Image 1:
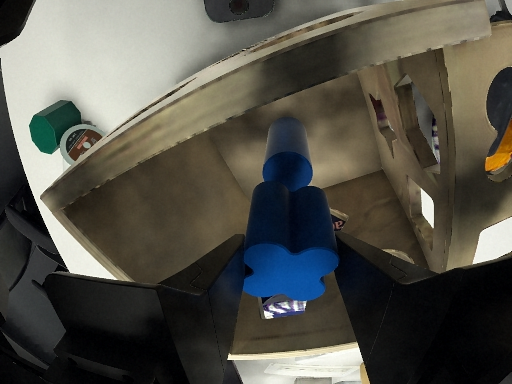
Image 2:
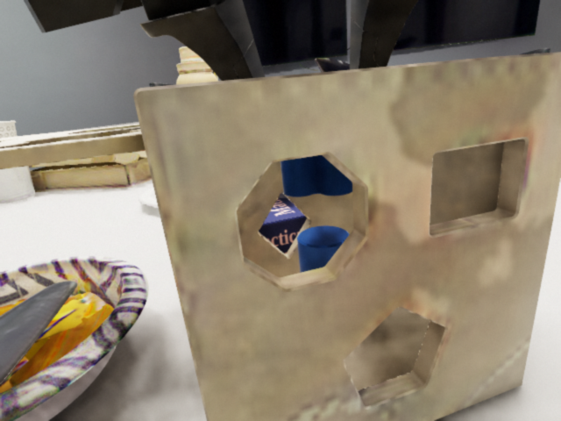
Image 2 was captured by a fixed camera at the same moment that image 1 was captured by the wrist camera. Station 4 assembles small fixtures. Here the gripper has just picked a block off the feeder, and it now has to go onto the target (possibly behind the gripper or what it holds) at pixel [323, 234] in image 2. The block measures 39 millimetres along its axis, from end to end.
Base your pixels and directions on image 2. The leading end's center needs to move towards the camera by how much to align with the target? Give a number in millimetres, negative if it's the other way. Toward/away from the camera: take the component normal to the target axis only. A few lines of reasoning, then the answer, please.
Image 2: leading end at (320, 186), target at (323, 234)
Image 1: leading end at (286, 212), target at (287, 174)
Let g be the gap along the axis, d the offset away from image 2's camera, and s the offset to the right in image 2
s ≈ 0.2 mm
In image 2 it looks 26.3 mm out along the axis: 0.92 g + 0.4 d = 26.3
In image 1 it looks 19.0 mm out along the axis: 0.54 g + 0.84 d - 0.02 s = 19.0
Solving: g = 26.0 mm, d = 5.9 mm
=> +5.9

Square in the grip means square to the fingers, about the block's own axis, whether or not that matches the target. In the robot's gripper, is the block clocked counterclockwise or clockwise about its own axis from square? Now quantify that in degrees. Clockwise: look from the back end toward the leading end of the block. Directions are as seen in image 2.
8° clockwise

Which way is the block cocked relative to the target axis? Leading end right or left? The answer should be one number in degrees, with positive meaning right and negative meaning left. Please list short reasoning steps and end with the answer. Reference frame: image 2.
Leading end at (320, 186)
10 mm back along its center line: (319, 168)
If it were straight, that would be at (319, 168)
The difference has a component of 0.3 px left
At about 1.89 px/mm, that's 0.3 / 1.89 = 0.2 mm
Its back end leans asin(0.2 / 10) = 1° that way, so its leading end points right
=> +1

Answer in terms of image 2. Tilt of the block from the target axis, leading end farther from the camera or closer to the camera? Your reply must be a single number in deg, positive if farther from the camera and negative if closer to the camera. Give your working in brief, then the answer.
If it were straight, the block would be seen about 75° from end-on
It's seen about 74° from end-on
Its back end leans 75 - 74 = 1° closer to the camera, so its leading end points farther from the camera
=> +1
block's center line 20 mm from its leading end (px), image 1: (287, 241)
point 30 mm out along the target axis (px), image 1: (287, 208)
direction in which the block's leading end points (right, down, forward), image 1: [0.09, -0.58, 0.81]
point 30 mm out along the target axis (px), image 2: (320, 182)
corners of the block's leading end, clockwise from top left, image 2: (294, 179), (356, 176), (354, 195), (280, 198)
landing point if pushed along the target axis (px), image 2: (323, 230)
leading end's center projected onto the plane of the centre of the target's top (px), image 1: (287, 183)
